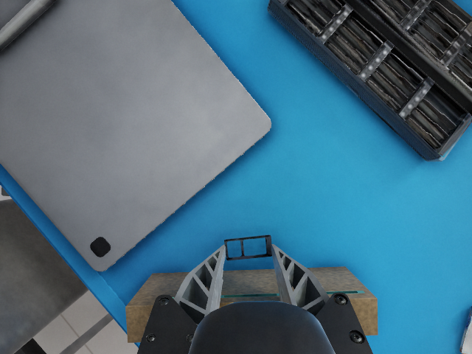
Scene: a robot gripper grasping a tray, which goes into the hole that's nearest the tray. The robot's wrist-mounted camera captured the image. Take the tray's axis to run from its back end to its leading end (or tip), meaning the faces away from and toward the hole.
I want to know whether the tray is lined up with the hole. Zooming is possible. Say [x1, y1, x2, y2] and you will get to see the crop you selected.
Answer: [210, 220, 310, 320]
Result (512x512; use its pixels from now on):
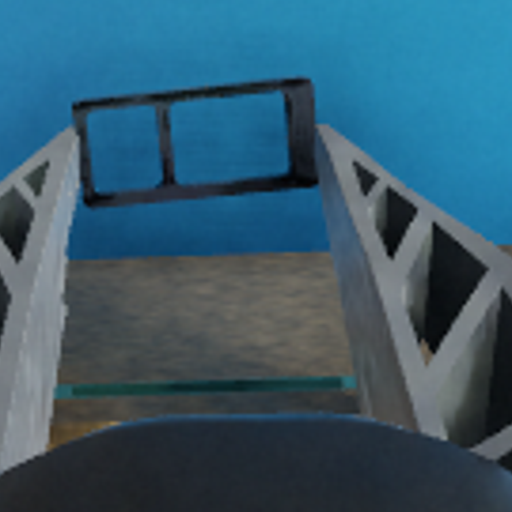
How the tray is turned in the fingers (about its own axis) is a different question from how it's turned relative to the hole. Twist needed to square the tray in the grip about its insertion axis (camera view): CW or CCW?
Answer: CW
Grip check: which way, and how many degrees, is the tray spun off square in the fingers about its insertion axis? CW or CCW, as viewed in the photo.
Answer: CCW 9.4°
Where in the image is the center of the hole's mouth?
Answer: (207, 386)
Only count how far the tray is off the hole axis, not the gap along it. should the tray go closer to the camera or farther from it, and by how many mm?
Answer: closer to the camera, 13.1 mm
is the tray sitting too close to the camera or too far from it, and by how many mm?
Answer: too far from the camera, 13.1 mm
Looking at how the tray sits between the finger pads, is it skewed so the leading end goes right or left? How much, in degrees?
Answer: 2.1° right
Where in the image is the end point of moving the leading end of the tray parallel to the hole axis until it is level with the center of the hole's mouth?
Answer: (208, 338)
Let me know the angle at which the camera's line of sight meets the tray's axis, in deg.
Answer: 70.5
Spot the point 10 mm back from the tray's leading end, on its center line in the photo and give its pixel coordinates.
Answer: (198, 119)
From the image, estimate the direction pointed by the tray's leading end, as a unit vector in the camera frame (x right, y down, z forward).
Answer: [0.05, 1.00, 0.06]
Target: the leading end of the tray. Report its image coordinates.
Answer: (202, 196)
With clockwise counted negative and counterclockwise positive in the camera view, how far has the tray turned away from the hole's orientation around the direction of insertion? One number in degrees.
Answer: +8.8°
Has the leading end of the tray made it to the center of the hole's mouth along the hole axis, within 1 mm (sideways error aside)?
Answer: no
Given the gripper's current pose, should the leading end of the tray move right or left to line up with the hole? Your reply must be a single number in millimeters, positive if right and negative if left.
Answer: -0.4
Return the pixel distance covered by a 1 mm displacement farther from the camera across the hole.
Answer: 3.9
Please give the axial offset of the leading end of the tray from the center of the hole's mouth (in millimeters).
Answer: 18.6
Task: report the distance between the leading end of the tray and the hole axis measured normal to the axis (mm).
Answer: 13.1
